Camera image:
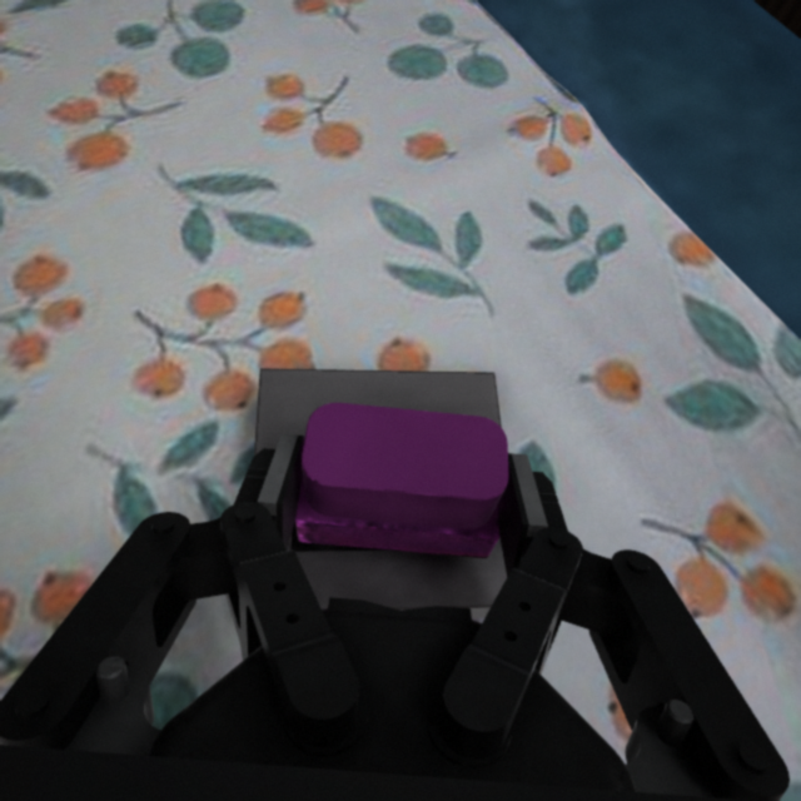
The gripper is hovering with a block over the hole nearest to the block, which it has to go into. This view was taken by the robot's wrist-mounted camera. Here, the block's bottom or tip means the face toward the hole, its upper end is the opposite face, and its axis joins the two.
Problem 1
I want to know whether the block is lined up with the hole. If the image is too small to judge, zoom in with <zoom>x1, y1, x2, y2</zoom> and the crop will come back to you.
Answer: <zoom>180, 240, 620, 680</zoom>
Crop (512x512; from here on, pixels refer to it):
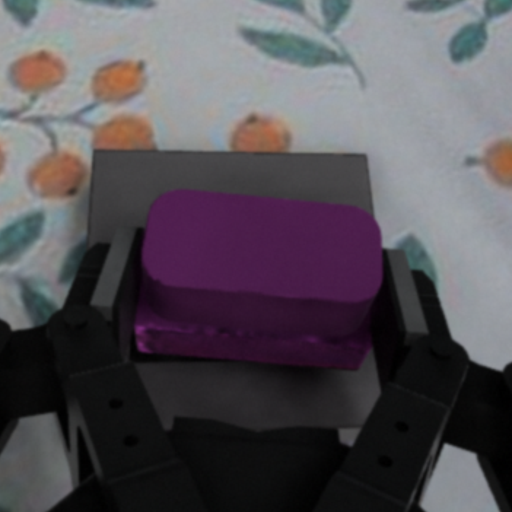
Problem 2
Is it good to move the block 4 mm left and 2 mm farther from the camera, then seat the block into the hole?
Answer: Not yet. Swing the block's upper end 3 degrees right and 5 degrees closer to the camera, pivoting on its bottom. Roll it 7 degrees counterclockwise, as seen from its upper end. Then make that move, and guide it straight in.
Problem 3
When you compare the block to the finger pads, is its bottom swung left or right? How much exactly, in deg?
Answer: Left, 1 degree
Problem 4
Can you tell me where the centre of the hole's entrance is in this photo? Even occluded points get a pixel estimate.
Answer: (238, 304)
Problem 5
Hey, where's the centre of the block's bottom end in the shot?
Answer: (252, 309)
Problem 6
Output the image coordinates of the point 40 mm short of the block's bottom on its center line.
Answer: (263, 245)
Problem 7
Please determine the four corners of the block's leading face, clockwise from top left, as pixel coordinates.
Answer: (152, 251), (358, 271), (359, 371), (136, 351)
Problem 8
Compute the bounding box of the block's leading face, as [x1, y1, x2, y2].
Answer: [136, 251, 359, 371]
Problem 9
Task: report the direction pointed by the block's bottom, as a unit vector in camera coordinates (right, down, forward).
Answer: [-0.08, 0.54, 0.84]
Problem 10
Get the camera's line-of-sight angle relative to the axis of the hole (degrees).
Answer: 18 degrees
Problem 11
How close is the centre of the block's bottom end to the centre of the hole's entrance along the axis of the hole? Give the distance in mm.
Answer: 5 mm
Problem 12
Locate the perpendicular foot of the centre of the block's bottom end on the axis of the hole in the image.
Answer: (240, 299)
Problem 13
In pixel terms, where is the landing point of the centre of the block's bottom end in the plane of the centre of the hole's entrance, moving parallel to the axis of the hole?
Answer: (250, 314)
